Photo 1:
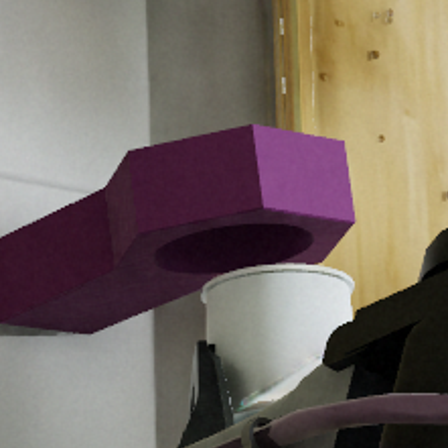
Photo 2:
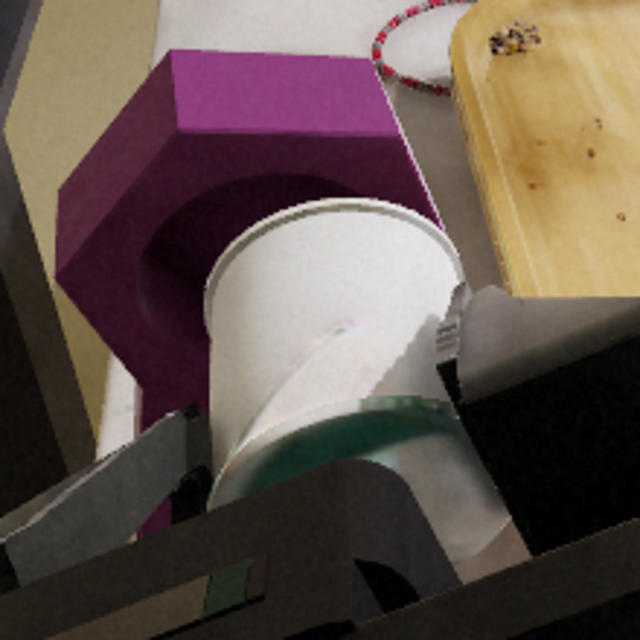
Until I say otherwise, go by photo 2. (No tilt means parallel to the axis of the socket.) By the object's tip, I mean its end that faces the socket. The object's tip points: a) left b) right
b
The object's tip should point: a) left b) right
a
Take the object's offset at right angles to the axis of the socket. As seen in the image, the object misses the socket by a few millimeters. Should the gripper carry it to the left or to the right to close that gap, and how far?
To the left, 11.6 mm
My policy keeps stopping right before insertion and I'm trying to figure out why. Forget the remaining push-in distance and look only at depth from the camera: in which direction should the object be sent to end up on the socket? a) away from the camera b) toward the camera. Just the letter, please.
a
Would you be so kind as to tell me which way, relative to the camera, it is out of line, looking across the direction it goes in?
Toward the camera
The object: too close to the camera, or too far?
Too close
